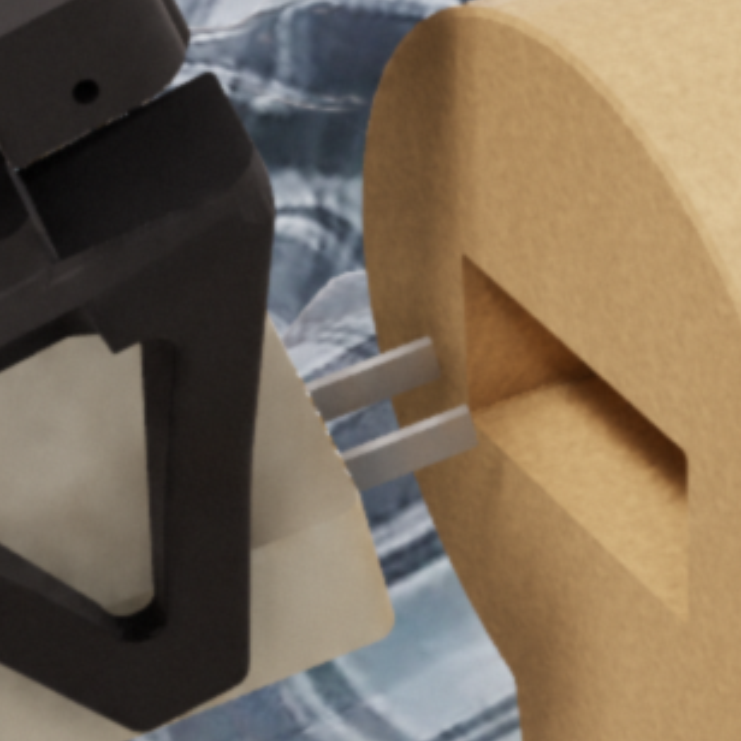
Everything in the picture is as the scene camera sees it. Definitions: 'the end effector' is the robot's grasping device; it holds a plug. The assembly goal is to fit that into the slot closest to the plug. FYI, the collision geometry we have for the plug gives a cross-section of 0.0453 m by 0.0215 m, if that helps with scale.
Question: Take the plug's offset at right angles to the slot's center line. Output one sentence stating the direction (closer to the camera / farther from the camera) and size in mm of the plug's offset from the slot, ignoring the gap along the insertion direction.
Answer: The plug is 21.1 mm farther from the camera.
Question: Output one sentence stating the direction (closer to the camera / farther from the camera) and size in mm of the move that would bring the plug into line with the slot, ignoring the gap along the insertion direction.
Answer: Move it 21.1 mm closer to the camera.
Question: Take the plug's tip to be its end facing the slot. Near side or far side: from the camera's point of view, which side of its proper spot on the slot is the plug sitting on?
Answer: Far side
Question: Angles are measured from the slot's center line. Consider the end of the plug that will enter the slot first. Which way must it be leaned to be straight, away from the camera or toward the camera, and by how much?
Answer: Away from the camera, 16°
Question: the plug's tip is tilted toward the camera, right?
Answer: yes
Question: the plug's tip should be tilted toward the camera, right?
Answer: no
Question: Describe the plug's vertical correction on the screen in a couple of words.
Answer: Move it down
